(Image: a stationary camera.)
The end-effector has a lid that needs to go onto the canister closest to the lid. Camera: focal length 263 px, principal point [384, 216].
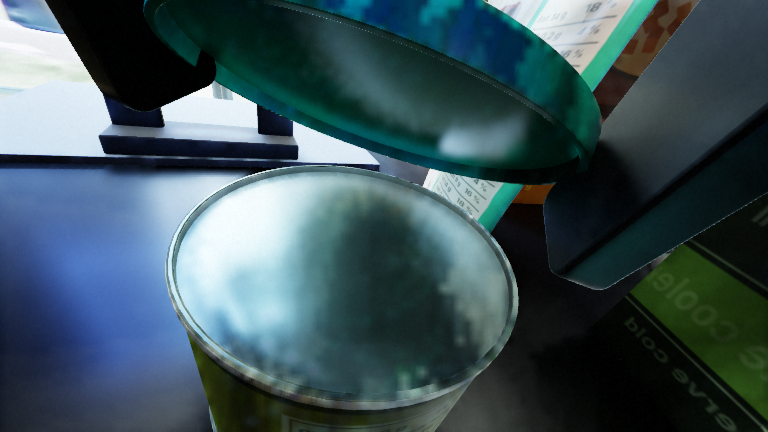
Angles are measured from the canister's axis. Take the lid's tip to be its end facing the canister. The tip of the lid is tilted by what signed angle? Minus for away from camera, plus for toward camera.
+25°
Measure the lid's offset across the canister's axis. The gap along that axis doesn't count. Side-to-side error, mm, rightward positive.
-1 mm
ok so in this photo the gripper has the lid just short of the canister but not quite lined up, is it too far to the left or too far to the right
too far to the left
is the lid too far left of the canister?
yes
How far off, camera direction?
6 mm too far from the camera.
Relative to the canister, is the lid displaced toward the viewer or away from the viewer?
Away from the viewer
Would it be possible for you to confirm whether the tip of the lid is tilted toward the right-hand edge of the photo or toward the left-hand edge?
It is tilted toward the left-hand edge.
